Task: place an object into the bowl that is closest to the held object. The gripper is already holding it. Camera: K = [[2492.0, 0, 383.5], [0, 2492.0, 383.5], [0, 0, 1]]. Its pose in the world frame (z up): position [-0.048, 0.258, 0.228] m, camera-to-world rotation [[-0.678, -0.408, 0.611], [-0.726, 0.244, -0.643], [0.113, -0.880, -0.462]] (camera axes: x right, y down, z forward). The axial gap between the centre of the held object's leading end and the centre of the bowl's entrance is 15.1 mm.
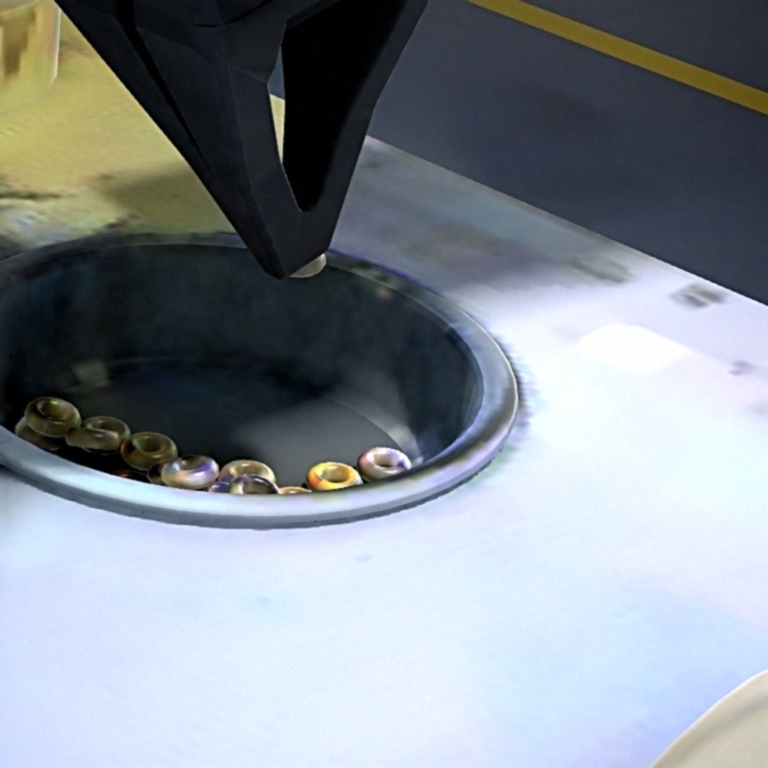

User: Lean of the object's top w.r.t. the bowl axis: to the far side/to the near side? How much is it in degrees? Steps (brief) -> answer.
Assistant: Leading end at (296, 266)
10 mm back along its center line: (299, 220)
If it were straight, that would be at (301, 220)
The difference has a component of 0.5 px to the near side
At about 2.08 px/mm, that's 0.5 / 2.08 = 0.2 mm
Its top leans asin(0.2 / 10) = 1° that way, so its leading end points to the far side
Answer: Near side, 1°
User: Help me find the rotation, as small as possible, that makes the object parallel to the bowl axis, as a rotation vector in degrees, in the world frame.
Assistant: [2, 0, 0]
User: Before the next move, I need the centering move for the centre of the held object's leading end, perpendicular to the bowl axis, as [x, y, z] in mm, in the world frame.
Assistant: [-0.4, 18.4, 0.0]
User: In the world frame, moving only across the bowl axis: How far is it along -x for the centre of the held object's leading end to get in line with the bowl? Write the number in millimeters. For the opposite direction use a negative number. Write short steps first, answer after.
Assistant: Move right ≈ -13.1 mm, along [-0.68, -0.73, 0.00]
Move to the far side ≈ -12.9 mm, along [0.73, -0.68, 0.00]
x: -13.1 × -0.68 + -12.9 × 0.73 = -0.5 mm
Answer: 0.5
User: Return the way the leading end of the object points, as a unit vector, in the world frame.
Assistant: [-0.01, -0.04, -1.00]
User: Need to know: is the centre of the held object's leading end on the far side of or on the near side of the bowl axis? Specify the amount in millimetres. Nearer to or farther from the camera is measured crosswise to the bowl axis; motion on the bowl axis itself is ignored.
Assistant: Far side, 12.9 mm
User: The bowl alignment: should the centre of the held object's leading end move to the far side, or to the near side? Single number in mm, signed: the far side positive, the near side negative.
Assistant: -12.9
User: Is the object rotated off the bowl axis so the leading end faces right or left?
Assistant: Right
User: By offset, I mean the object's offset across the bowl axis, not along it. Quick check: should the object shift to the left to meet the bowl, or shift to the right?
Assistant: It should shift to the left.
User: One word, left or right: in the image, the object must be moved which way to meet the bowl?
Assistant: left
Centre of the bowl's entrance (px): (220, 357)
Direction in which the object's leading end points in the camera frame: [-0.08, 0.87, 0.48]
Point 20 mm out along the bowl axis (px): (229, 264)
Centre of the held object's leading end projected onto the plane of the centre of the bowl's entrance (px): (289, 334)
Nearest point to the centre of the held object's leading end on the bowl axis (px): (226, 287)
